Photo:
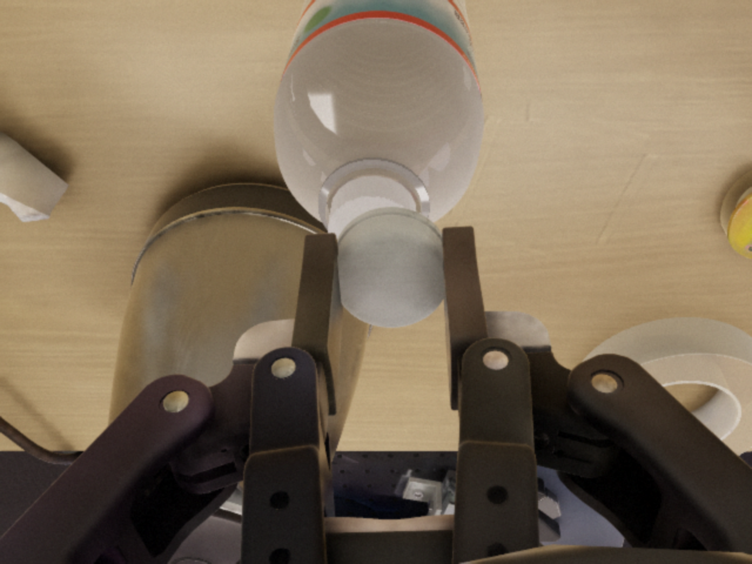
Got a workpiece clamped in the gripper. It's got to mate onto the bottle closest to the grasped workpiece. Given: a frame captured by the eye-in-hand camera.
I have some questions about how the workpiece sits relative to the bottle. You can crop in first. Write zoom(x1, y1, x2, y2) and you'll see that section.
zoom(300, 120, 520, 340)
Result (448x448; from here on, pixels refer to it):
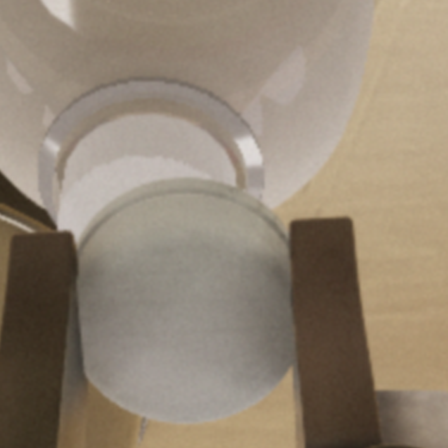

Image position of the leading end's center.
[185, 281]

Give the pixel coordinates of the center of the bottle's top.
[147, 231]

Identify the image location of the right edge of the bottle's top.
[238, 235]

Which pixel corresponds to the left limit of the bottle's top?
[56, 227]

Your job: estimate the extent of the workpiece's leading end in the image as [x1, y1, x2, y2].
[69, 176, 301, 378]

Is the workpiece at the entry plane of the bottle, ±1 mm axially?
No

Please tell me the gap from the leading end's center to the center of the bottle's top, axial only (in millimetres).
6 mm

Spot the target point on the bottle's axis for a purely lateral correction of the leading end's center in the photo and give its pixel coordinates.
[145, 261]

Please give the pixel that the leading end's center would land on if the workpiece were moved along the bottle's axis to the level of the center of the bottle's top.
[186, 251]

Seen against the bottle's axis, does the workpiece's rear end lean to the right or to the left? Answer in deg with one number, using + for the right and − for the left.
0

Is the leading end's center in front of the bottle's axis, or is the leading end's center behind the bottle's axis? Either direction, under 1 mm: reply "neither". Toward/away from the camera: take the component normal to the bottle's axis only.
Behind

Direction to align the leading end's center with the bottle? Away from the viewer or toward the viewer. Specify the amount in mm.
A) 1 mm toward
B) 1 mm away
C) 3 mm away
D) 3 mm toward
D

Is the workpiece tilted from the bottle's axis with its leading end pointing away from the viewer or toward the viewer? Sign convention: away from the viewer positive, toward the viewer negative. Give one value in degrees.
+9

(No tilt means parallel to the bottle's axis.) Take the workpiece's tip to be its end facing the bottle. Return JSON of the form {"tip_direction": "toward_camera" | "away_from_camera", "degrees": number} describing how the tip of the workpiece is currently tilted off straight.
{"tip_direction": "away_from_camera", "degrees": 9}

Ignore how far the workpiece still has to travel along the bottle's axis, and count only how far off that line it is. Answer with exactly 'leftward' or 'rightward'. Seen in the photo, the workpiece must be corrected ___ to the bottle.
leftward

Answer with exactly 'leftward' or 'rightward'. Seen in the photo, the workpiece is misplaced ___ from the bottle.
rightward

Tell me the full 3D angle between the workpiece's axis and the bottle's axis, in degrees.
9°
